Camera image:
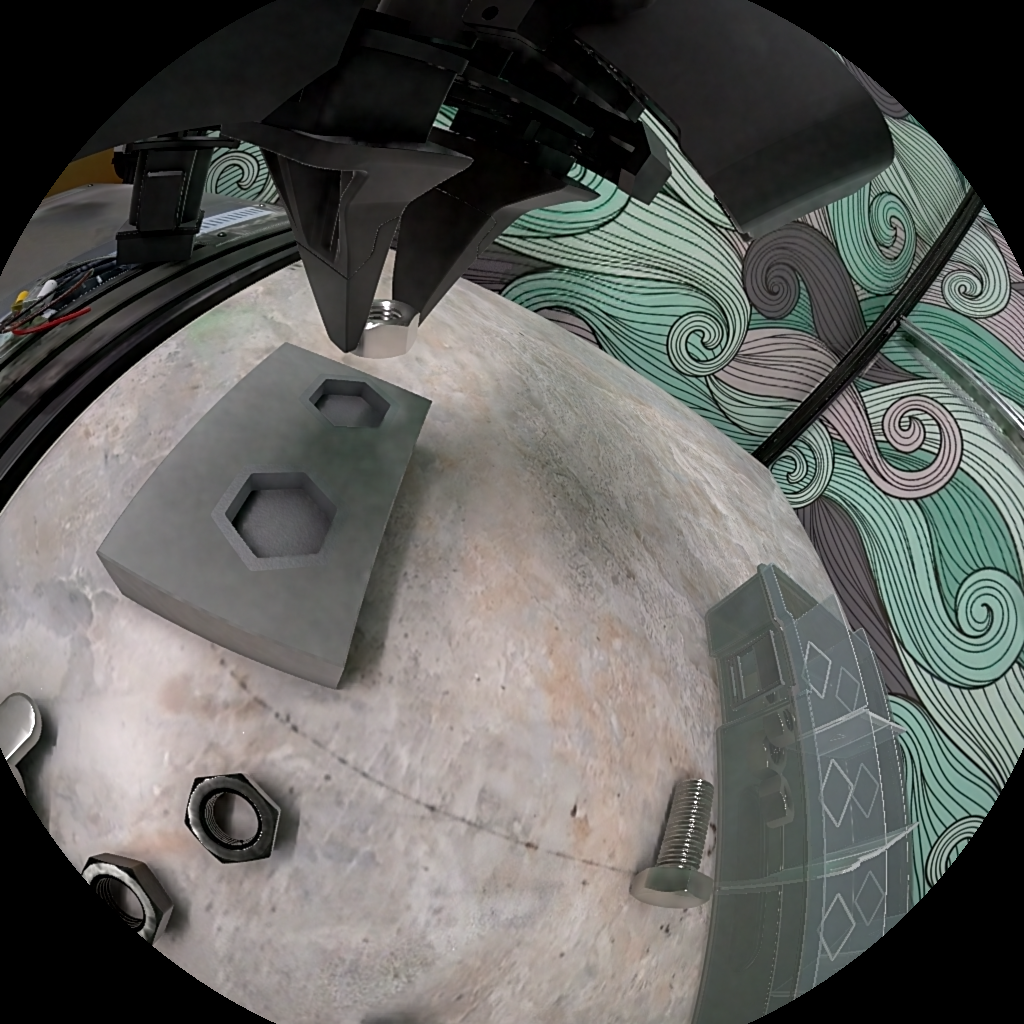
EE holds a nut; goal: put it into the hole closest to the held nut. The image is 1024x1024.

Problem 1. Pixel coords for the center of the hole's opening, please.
[350, 401]
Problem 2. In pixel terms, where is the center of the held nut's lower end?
[378, 343]
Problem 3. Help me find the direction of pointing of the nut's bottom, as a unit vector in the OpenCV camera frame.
[-0.24, 0.64, 0.74]
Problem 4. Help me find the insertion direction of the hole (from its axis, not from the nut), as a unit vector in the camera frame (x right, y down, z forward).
[-0.48, 0.60, 0.64]
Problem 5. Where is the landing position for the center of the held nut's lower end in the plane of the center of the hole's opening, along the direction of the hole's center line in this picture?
[360, 396]
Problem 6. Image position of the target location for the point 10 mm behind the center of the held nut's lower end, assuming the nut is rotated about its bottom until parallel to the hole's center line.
[387, 318]
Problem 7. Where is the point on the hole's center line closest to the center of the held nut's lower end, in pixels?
[367, 347]
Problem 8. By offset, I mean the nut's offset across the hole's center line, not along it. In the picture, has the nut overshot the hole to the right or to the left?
It has overshot to the right.
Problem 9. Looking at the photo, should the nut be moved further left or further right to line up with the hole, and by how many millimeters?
Further left, 3.0 mm
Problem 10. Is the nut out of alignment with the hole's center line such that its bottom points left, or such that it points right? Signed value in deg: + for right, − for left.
14.9
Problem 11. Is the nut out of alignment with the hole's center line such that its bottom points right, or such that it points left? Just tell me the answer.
right
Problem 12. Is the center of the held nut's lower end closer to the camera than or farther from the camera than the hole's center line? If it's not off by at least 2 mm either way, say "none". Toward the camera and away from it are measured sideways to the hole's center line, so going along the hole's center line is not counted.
farther
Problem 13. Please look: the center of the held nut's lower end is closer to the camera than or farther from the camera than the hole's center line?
farther
